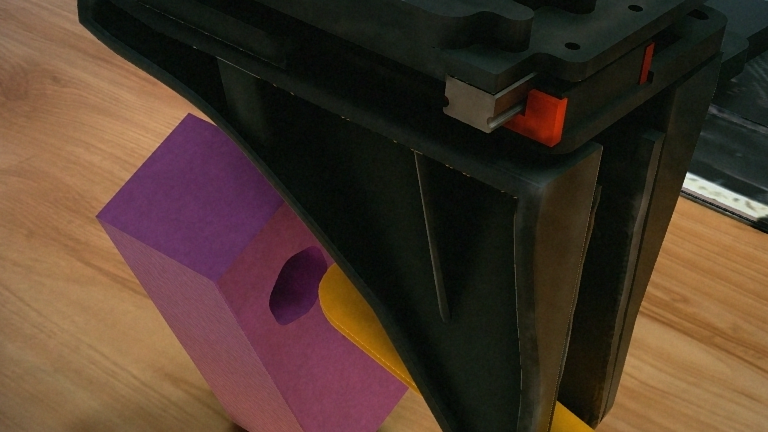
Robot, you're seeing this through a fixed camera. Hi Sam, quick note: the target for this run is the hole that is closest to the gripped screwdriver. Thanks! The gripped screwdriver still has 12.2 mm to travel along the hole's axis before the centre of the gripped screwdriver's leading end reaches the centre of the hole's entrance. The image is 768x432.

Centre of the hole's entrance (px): (298, 285)
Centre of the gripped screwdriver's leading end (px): (329, 272)
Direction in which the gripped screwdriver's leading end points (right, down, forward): [-0.75, -0.57, 0.33]
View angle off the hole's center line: 57.2°
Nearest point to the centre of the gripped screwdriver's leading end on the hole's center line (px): (341, 308)
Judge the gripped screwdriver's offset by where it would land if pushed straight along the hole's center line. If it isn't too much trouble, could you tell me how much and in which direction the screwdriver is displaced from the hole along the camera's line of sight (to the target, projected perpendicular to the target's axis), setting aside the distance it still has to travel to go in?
10.8 mm toward the camera
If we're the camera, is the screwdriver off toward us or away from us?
toward us
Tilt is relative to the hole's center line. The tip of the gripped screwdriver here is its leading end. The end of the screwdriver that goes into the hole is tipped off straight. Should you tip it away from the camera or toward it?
away
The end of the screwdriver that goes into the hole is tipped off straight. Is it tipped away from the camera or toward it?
toward
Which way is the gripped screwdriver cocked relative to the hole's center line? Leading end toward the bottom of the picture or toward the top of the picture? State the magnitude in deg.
10.1° up
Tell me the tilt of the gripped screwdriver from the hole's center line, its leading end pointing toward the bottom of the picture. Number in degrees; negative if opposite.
-10.1
